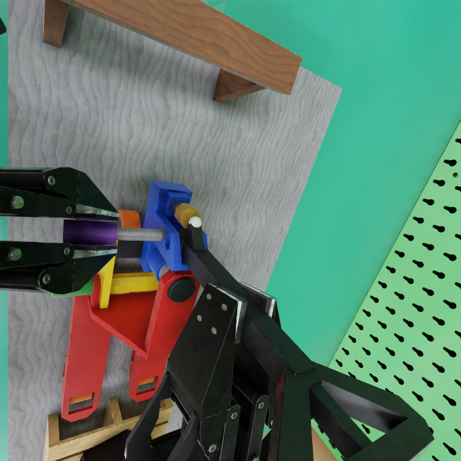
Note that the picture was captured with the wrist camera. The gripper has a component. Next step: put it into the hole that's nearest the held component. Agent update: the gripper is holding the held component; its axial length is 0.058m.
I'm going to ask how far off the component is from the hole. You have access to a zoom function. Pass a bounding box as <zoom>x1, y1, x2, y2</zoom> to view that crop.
<zoom>90, 190, 190, 290</zoom>
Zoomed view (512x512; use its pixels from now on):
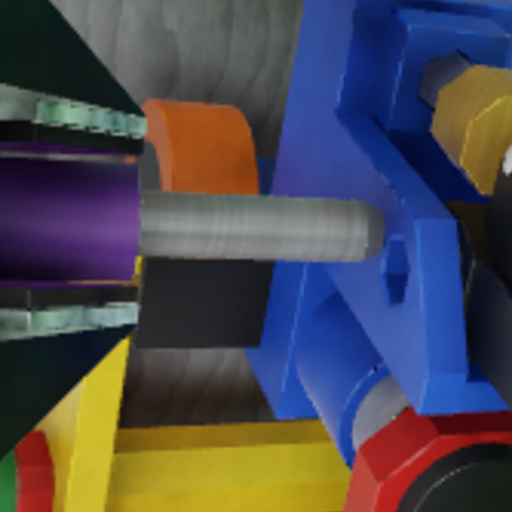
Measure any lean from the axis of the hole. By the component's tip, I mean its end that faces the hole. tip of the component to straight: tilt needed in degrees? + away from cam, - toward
+4.2°
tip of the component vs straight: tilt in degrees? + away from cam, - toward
-4.2°
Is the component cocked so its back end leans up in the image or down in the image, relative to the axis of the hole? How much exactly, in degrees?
Down, 0.2°
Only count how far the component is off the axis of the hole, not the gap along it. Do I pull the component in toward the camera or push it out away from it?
Pull it in toward the camera, 2.7 mm.
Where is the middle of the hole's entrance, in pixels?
(394, 271)
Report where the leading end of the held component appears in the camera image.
(378, 231)
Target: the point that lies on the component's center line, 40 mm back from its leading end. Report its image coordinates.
(43, 219)
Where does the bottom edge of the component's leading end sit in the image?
(377, 259)
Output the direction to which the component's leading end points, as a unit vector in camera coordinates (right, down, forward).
[0.87, 0.04, 0.49]
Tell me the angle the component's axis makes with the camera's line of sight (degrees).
73.7°
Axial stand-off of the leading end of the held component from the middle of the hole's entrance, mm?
1.4 mm
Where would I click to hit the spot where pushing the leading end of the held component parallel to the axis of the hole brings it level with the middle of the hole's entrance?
(388, 232)
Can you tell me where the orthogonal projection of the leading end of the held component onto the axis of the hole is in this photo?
(384, 271)
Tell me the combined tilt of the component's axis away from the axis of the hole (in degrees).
4.2°
